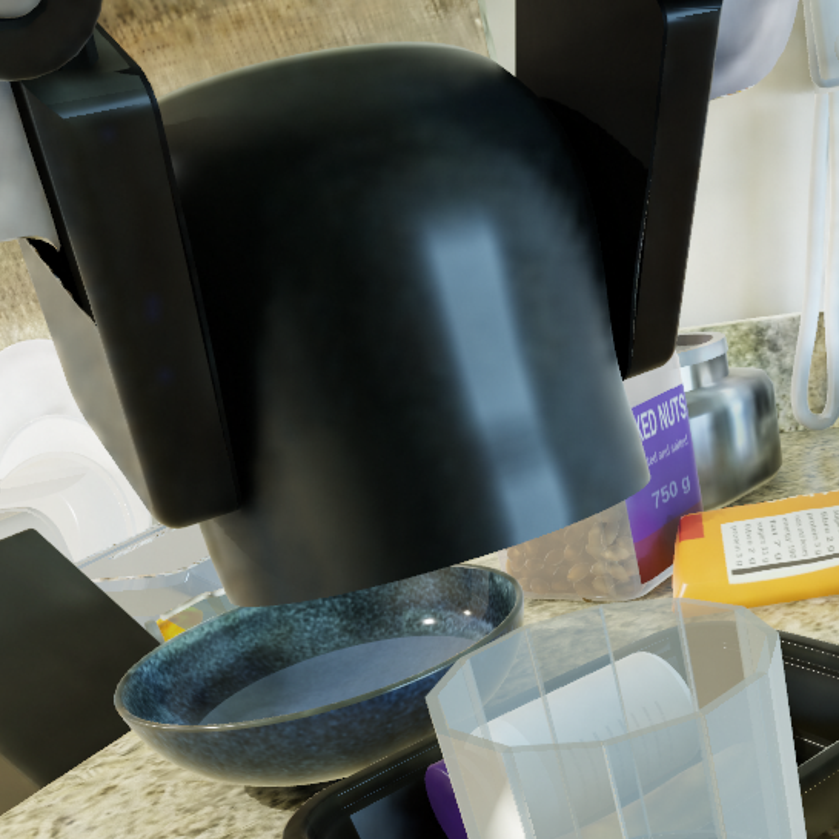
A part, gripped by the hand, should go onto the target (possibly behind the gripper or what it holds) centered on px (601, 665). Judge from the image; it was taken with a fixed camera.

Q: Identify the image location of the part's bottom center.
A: (444, 531)
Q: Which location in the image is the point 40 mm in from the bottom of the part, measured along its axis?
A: (306, 124)
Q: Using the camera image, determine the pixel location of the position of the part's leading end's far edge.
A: (449, 505)
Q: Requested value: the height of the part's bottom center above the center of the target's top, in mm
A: 17.5 mm
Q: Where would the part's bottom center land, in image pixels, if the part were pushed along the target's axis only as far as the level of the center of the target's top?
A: (485, 676)
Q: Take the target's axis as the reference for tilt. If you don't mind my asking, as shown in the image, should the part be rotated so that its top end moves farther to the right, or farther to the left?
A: Its top end should move 4° farther to the right.
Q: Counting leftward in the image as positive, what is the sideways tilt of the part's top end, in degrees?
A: 4°
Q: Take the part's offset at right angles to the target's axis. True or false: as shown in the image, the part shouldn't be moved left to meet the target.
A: True
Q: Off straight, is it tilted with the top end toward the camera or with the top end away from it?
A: Top away
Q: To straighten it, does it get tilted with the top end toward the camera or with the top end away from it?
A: Top toward
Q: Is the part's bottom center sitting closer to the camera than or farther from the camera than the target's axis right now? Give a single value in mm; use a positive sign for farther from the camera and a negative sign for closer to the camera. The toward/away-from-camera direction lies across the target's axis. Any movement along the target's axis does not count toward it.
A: 4.7
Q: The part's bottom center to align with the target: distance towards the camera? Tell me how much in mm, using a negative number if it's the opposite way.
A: 4.7
